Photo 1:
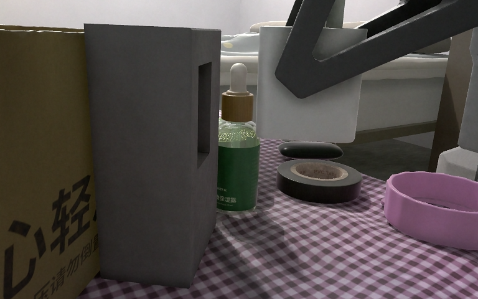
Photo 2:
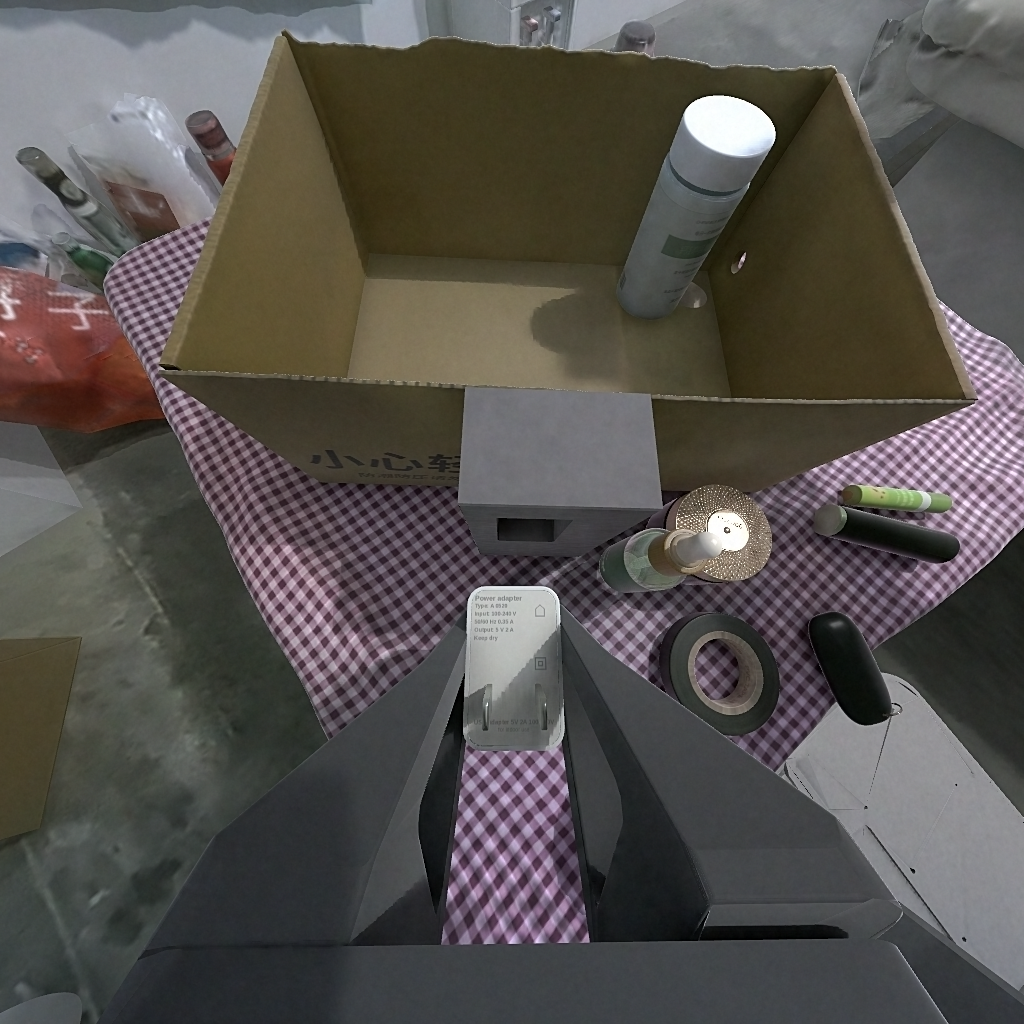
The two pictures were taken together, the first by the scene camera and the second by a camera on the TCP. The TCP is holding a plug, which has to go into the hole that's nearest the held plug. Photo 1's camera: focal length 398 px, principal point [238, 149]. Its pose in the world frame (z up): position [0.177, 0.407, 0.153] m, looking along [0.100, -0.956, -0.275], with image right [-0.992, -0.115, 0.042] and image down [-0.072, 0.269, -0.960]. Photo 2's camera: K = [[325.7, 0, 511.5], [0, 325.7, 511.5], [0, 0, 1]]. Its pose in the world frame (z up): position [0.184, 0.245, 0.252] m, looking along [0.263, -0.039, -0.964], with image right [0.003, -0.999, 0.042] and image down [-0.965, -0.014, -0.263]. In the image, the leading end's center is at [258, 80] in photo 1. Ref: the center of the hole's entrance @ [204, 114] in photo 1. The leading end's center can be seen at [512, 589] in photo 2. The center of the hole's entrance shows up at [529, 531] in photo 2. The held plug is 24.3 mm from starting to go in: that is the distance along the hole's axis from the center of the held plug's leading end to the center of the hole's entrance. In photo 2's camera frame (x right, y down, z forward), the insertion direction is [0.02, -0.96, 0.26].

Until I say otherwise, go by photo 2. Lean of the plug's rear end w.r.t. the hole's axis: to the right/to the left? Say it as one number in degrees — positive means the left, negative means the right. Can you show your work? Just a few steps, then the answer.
Leading end at [512, 589]
30 mm back along its center line: [512, 685]
If it were straight, that would be at [510, 684]
The difference has a component of 1.8 px to the right
At about 3.09 px/mm, that's 1.8 / 3.09 = 0.6 mm
Its rear end leans asin(0.6 / 30) = 1° that way, so its leading end points to the left
So: -1
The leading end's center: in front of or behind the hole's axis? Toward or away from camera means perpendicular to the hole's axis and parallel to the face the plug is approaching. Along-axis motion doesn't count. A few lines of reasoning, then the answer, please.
Photo 2: leading end at [512, 589], hole at [529, 531]
Photo 1: leading end at [258, 80], hole at [204, 114]
Let g be the gap along the axis, d the offset away from photo 2's camera, and s the offset to the right in photo 2
s ≈ -6.3 mm
In photo 2 it looks 20.1 mm out along the axis: 0.98 g + 0.21 d = 20.1
In photo 1 it looks -15.4 mm across the axis (down is positive): 0.96 d - 0.26 s = -15.4
Solving: g = 24.3 mm, d = -17.7 mm
So: in front
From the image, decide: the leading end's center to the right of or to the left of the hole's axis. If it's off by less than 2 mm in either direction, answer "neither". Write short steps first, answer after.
Leading end at [512, 589], hole at [529, 531]
Gap along the axis ≈ 24.3 mm
Pushed straight in, it lands at [513, 521]
Its miss has a component of 15.9 px to the left
Scale that way ≈ 2.54 px/mm
Offset = 15.9 / 2.54 = 6.3 mm
So: left
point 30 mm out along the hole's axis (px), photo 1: [270, 118]
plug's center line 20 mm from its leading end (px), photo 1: [306, 82]
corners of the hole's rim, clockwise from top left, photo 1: [198, 66], [211, 61], [209, 152], [197, 170]
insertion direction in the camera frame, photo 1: [-0.99, -0.08, 0.11]
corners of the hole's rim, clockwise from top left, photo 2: [496, 517], [573, 519], [553, 542], [497, 540]
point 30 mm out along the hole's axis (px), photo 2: [529, 606]
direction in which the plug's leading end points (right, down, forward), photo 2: [0.00, -0.96, 0.28]
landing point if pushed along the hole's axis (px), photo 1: [201, 77]
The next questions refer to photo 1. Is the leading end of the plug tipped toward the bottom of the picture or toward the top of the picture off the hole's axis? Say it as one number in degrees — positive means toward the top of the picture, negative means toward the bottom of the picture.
-1
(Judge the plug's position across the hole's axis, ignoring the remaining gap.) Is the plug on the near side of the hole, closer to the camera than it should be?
Yes
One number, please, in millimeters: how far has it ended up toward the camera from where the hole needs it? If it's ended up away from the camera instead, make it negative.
+10.0 mm
